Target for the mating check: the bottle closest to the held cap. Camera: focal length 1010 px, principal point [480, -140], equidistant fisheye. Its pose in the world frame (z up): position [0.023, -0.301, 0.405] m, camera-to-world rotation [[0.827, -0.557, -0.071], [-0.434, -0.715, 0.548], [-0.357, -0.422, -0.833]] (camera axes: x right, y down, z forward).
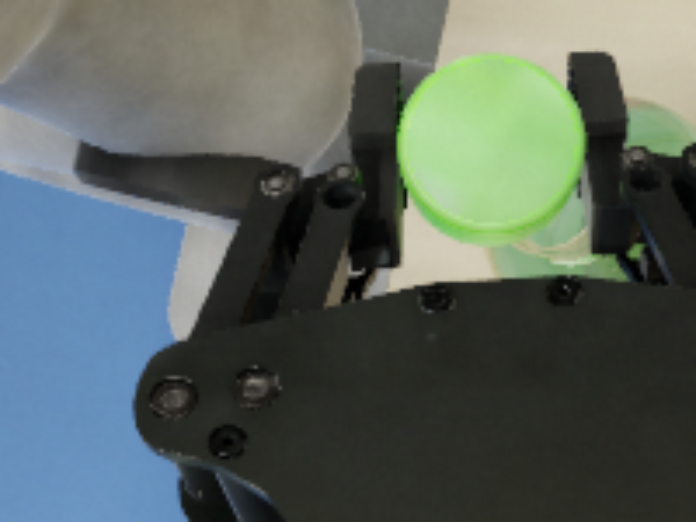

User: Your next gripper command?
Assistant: Tilt the held cap's rear end 10° down in the image and 18° away from the camera, pivoting on its leading end. Shift the held cap 2 mm down in the image. Then guide it straight on.

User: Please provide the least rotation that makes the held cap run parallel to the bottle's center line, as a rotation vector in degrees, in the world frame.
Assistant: [-8, -18, 0]

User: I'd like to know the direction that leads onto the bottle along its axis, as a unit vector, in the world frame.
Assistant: [0.00, 0.00, -1.00]
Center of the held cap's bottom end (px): [489, 160]
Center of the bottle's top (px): [546, 194]
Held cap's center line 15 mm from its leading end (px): [489, 142]
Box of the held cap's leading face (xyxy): [402, 77, 577, 246]
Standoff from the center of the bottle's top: 34 mm
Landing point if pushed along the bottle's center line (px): [548, 186]
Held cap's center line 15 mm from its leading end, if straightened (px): [456, 145]
